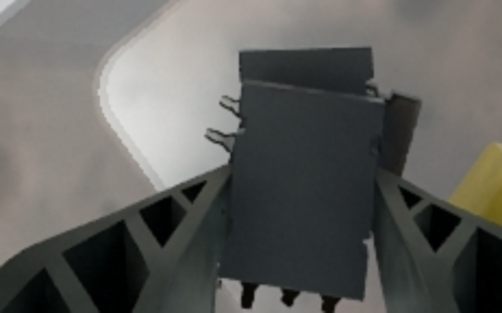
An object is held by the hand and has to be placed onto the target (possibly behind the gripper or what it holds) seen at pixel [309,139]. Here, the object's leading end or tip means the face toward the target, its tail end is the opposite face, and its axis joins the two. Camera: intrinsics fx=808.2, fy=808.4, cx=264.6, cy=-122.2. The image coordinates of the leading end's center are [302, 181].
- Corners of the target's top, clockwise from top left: [237, 50], [373, 46], [383, 231], [244, 233]
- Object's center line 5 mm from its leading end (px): [301, 190]
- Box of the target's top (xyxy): [237, 46, 383, 233]
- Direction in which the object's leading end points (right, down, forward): [0.08, 0.12, 0.99]

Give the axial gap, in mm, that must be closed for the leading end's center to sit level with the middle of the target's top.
Can't tell exactly when looking along the axis: about 0 to 7 mm. A look from the side would settle it.
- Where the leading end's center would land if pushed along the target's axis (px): [304, 175]

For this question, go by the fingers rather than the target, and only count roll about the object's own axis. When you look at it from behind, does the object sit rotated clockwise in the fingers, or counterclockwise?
clockwise

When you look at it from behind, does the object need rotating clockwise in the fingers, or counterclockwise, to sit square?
counterclockwise

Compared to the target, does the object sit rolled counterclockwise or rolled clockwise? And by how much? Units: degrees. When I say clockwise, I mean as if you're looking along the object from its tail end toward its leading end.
Clockwise, 10°

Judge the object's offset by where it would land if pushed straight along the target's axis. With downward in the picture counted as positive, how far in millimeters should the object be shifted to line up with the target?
-5.1 mm

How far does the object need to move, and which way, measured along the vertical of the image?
5.1 mm toward the top
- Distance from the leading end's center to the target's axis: 5.1 mm
